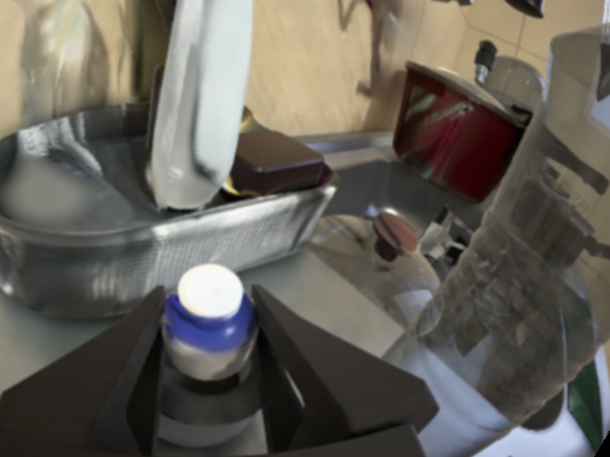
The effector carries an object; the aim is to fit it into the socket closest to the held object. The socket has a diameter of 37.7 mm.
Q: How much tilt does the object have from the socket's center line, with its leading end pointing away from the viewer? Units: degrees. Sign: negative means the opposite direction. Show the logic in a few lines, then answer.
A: Leading end at (209, 339)
30 mm back along its center line: (211, 295)
If it were straight, that would be at (226, 285)
The difference has a component of 11.9 px toward the viewer
At about 2.44 px/mm, that's 11.9 / 2.44 = 4.9 mm
Its rear end leans asin(4.9 / 30) = 9° that way, so its leading end points away from the viewer
Final answer: 9
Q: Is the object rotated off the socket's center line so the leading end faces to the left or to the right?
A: Right
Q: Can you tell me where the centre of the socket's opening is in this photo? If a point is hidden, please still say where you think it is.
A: (205, 351)
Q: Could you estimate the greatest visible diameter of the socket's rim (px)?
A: 97 px
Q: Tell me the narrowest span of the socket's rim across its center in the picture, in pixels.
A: 79 px
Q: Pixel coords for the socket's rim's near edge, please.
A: (191, 392)
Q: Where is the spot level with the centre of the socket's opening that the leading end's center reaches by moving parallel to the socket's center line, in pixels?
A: (205, 352)
